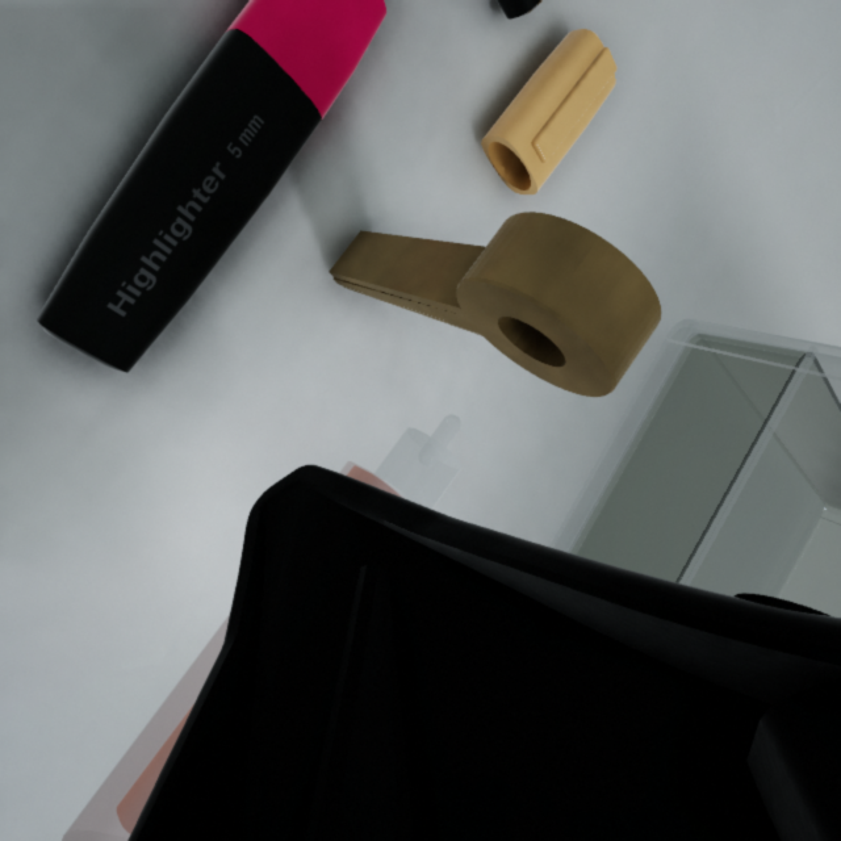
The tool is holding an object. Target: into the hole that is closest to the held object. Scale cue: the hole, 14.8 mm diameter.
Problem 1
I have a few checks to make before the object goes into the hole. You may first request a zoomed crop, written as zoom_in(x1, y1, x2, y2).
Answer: zoom_in(330, 200, 650, 520)
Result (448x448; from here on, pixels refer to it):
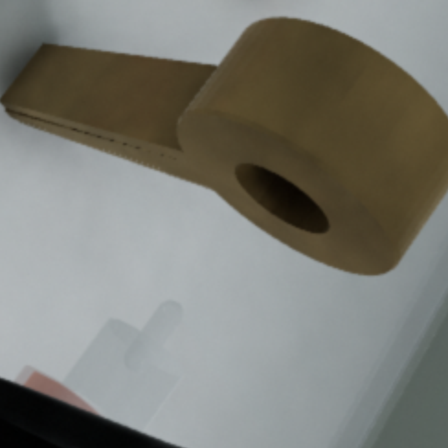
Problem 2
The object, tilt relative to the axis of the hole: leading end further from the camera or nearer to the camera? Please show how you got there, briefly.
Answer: If it were straight, the object would be seen about 81° from end-on
It's seen about 73° from end-on
Its tail end leans 81 - 73 = 8° nearer to the camera, so its leading end points further from the camera
Final answer: Further
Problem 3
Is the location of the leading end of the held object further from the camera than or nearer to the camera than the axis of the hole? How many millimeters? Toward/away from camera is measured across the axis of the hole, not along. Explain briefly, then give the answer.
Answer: Leading end at (177, 302), hole at (281, 199)
Gap along the axis ≈ 18.8 mm
Pushed straight in, it lands at (256, 192)
Its miss has a component of 8.7 px further from the camera
Scale that way ≈ 2.37 px/mm
Offset = 8.7 / 2.37 = 3.7 mm
Final answer: Further, 3.7 mm
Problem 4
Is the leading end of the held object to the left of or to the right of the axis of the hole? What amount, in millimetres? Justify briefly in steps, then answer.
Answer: Leading end at (177, 302), hole at (281, 199)
Gap along the axis ≈ 18.8 mm
Pushed straight in, it lands at (256, 192)
Its miss has a component of 23.7 px to the left
Scale that way ≈ 7.4 px/mm
Offset = 23.7 / 7.4 = 3.2 mm
Final answer: Left, 3.2 mm
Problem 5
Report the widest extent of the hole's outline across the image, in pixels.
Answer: 112 px
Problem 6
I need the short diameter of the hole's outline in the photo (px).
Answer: 36 px
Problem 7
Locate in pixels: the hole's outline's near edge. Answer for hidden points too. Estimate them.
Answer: (293, 183)
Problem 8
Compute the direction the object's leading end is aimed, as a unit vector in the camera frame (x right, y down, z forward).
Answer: [0.58, -0.77, 0.26]
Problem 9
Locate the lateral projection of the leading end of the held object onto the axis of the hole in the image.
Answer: (200, 313)
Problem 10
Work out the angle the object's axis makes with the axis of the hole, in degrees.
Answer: 8°
